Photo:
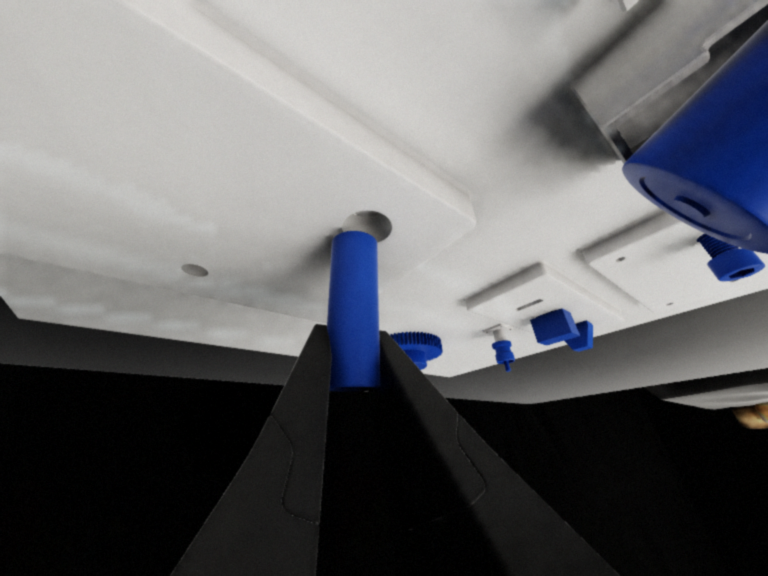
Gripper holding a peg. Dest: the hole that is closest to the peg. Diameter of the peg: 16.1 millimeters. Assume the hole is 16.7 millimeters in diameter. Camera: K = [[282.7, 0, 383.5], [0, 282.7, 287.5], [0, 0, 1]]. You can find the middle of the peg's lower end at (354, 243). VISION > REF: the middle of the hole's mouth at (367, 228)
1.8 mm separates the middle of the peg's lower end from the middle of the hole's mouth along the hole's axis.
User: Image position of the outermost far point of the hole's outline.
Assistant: (366, 244)

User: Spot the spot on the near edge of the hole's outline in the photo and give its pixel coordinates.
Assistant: (367, 210)

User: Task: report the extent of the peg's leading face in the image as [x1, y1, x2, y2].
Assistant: [331, 229, 377, 255]

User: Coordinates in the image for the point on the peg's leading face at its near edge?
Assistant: (354, 229)

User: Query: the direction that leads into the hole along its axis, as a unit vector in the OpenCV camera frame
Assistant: [-0.05, -0.87, 0.50]

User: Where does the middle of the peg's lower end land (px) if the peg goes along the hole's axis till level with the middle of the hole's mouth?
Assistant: (354, 239)

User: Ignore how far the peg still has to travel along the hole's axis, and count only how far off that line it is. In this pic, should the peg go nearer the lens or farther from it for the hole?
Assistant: Nearer

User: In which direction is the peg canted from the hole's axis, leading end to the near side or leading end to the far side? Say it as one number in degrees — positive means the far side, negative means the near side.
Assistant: -5.3

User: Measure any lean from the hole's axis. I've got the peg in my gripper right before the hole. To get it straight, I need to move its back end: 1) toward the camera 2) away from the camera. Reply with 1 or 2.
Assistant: 1

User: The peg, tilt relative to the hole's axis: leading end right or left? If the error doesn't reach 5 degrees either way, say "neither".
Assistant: neither

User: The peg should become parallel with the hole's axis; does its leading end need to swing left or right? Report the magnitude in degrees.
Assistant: Left, 1.1 degrees

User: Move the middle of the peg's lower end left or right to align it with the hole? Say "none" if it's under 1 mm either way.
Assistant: Right
